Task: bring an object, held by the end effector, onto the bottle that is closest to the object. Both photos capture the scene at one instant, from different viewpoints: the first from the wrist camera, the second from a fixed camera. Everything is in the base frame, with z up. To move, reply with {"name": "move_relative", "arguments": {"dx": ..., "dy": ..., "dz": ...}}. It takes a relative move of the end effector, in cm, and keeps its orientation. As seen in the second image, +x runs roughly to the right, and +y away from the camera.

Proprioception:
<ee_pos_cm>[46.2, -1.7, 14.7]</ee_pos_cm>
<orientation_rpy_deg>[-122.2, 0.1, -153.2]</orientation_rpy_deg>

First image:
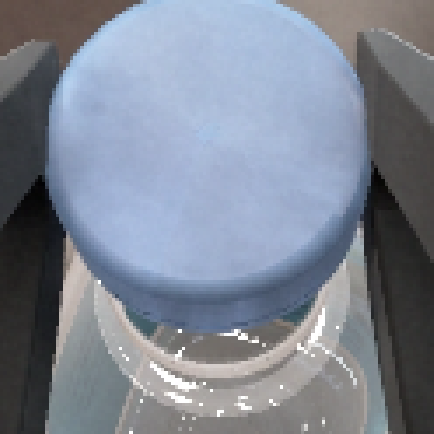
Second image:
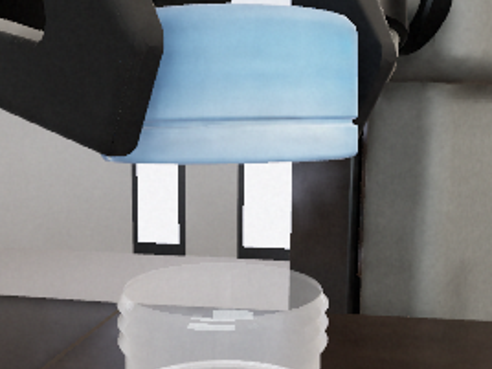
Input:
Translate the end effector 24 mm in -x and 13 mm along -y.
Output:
{"name": "move_relative", "arguments": {"dx": -2.4, "dy": -1.3, "dz": 0.0}}
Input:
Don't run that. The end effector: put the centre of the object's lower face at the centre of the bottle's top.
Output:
{"name": "move_relative", "arguments": {"dx": -0.1, "dy": 0.2, "dz": -1.7}}
